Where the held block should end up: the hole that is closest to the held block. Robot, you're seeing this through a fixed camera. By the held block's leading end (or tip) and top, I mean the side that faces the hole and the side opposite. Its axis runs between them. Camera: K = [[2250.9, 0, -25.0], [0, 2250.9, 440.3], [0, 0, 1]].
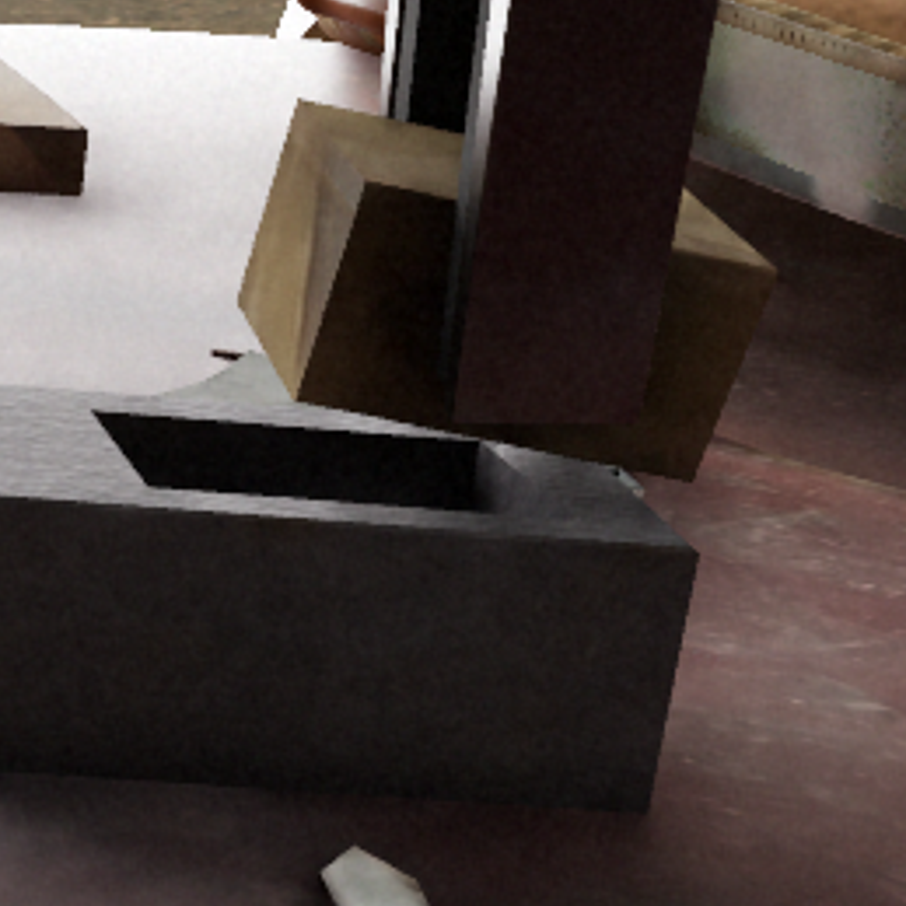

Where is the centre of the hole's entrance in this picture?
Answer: (324,462)
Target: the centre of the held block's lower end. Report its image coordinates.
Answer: (455,390)
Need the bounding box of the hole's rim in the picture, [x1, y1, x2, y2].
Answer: [89, 410, 581, 520]
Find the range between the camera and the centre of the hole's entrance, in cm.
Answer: 28.0 cm
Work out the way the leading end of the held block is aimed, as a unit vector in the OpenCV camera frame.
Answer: [-0.23, 0.88, 0.42]
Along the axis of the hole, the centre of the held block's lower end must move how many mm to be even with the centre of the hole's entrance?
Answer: 8.7 mm
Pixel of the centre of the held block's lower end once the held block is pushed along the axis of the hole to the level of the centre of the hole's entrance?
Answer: (444,455)
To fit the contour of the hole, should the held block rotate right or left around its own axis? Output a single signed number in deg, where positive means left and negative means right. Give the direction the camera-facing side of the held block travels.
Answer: -1
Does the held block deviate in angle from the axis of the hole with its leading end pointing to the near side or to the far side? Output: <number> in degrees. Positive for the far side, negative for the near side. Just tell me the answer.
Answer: 7
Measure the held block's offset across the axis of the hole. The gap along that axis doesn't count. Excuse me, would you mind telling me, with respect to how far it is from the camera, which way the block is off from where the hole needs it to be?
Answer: Too far from the camera
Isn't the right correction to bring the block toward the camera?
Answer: Yes
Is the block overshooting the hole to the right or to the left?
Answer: right
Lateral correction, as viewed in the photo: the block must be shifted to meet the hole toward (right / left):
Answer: Left
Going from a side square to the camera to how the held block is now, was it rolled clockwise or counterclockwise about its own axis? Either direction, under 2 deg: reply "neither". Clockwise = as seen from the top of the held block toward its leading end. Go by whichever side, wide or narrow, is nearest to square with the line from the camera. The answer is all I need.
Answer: Counterclockwise
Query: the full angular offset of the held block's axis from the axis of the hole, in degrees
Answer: 12 deg
